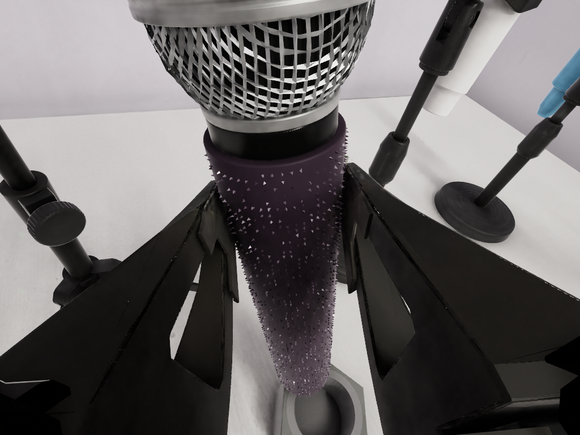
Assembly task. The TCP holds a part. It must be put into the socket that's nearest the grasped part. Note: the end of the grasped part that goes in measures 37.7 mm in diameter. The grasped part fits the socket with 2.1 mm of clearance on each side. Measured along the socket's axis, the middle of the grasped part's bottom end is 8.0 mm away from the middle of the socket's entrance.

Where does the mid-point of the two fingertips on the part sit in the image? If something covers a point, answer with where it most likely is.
(281, 185)
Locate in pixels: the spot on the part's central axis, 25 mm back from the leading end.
(301, 354)
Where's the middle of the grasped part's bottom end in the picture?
(303, 368)
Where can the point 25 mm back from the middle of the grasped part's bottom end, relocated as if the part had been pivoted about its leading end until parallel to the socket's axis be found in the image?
(311, 357)
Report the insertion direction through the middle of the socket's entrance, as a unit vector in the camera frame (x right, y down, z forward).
[-0.16, 0.66, 0.73]
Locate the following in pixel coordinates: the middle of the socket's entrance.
(324, 409)
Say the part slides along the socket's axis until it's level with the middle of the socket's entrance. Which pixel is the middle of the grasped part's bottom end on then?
(301, 371)
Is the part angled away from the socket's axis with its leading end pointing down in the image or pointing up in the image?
down
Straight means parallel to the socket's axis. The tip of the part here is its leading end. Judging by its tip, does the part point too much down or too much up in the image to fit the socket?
down
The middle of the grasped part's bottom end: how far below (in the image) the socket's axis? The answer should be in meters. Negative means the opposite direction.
-0.0228
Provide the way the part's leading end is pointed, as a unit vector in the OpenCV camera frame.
[0.08, 0.72, 0.69]
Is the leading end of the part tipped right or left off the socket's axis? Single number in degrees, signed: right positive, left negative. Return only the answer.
14
